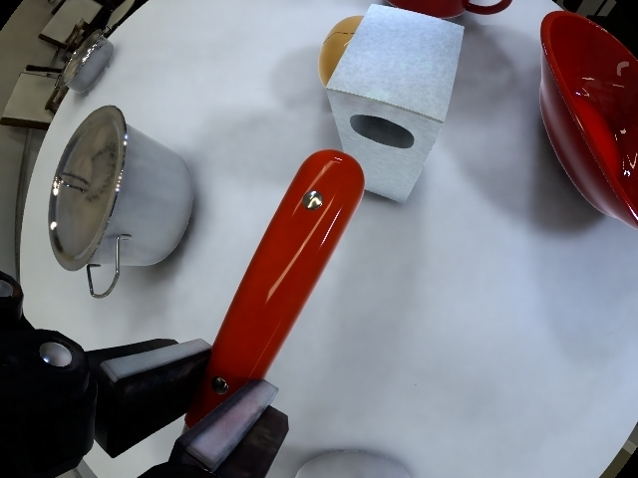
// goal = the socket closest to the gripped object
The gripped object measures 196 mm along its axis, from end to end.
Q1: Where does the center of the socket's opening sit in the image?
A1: (381, 132)

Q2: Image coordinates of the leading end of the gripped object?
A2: (345, 156)

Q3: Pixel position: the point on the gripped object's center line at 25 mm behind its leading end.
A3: (301, 238)

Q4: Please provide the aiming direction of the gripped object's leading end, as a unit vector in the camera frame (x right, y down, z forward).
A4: [0.45, -0.88, 0.12]

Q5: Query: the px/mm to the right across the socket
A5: 3.4

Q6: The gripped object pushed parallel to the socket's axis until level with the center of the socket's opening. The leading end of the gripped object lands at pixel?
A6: (360, 118)

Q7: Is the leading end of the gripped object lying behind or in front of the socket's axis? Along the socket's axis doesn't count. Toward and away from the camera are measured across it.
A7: In front

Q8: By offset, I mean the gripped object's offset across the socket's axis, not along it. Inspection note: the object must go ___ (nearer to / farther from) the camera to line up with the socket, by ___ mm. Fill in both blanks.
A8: Farther from, 3 mm

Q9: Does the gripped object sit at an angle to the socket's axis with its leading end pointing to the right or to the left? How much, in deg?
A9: 4.9 degrees right

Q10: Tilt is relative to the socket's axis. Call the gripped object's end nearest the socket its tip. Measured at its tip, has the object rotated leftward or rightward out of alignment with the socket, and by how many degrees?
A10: Rightward, 4.9°

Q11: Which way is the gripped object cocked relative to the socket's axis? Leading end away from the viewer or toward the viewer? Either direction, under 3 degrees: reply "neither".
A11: Away

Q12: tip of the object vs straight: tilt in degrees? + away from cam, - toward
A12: +6.4°
